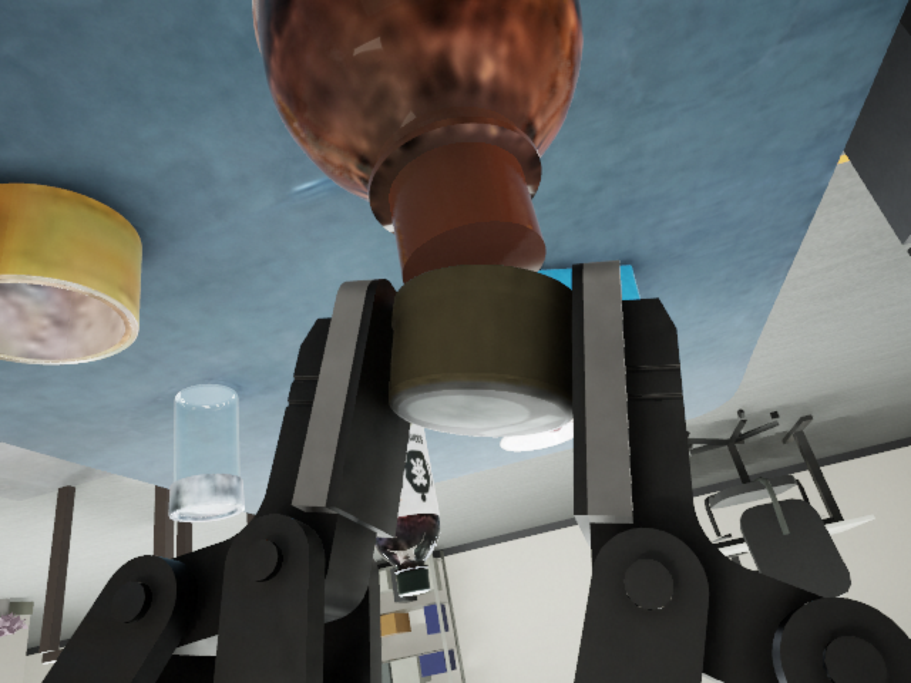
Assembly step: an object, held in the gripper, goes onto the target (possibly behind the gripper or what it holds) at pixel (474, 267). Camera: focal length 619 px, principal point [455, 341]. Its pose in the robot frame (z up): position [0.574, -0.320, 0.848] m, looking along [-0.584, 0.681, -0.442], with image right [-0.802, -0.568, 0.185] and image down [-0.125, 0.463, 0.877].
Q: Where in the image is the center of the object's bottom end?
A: [487, 310]
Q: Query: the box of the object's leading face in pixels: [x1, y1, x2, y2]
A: [393, 263, 582, 345]
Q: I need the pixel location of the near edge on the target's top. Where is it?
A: [463, 224]
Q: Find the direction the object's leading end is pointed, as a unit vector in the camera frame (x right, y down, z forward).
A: [0.06, -0.92, 0.39]
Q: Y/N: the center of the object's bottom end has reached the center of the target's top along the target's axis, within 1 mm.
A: no
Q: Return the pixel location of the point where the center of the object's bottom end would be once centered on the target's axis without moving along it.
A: [484, 310]
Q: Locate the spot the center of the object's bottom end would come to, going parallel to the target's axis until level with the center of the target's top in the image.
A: [476, 267]
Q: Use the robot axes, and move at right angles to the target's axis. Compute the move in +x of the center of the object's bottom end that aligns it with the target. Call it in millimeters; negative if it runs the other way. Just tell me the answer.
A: 0
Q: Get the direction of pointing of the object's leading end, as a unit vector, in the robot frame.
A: [-0.16, -0.20, -0.97]
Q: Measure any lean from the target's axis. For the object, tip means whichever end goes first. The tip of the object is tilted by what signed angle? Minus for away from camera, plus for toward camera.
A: +2°
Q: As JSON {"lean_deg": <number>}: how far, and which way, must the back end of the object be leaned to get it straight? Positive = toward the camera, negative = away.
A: {"lean_deg": 2}
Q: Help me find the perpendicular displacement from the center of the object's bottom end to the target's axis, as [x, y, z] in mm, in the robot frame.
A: [0.3, 0.2, 0.0]
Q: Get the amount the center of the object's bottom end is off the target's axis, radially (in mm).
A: 0 mm
